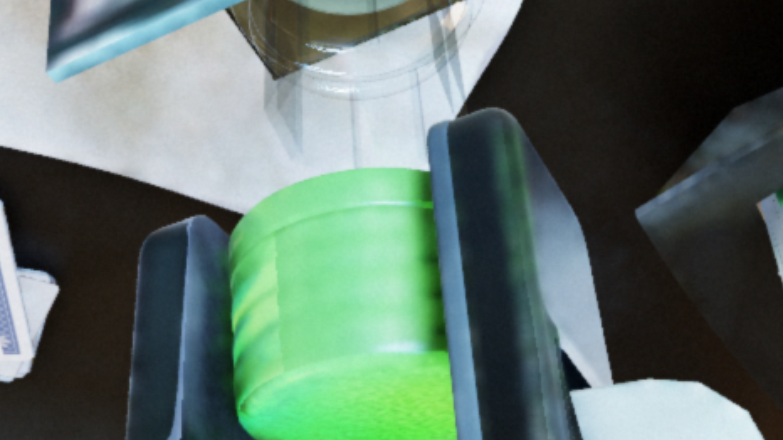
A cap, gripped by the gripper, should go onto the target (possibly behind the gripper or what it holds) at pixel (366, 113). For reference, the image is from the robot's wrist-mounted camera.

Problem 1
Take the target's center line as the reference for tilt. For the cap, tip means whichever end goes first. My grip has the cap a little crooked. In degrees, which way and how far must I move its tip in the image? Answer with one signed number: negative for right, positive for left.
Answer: -1.6°
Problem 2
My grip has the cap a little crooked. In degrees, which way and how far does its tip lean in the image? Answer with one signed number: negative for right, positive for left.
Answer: 1.6°
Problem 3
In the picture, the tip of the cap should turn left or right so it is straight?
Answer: right
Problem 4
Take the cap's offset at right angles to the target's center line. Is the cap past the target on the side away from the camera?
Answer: Yes
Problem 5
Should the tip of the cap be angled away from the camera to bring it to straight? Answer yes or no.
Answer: yes
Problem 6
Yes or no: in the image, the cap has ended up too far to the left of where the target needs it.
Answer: Yes
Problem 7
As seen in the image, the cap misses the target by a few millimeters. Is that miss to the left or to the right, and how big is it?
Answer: To the left, 0.9 mm
